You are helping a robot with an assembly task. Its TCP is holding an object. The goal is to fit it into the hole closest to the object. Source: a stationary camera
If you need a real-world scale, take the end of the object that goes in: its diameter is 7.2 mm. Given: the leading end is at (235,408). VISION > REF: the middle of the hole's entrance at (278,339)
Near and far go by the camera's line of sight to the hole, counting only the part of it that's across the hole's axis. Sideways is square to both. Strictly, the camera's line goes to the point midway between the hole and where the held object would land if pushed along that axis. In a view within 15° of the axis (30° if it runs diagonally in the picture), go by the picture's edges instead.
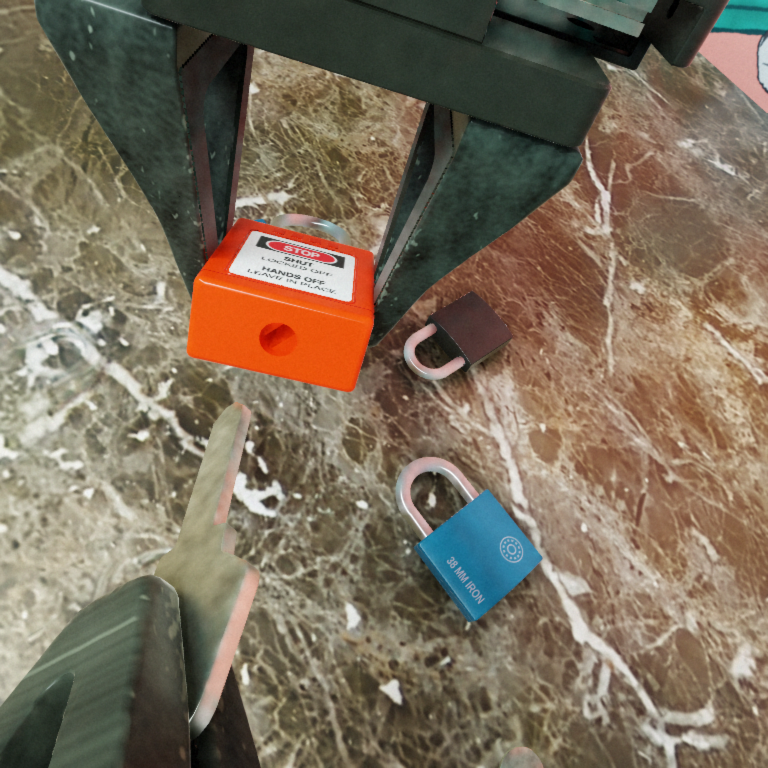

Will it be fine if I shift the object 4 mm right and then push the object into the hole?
Not yet. Swing the object's back end 3° left and 4° towards the camera, pivoting on its leading end. Then make that move, and slide it straight in.

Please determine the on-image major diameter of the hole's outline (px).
39 px

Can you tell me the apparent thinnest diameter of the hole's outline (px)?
33 px

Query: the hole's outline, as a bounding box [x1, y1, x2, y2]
[259, 322, 297, 356]

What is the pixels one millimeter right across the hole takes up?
4.6

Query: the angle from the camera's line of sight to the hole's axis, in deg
29°

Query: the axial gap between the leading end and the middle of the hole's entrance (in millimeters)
28 mm

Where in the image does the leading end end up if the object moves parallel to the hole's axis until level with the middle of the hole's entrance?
(261,335)
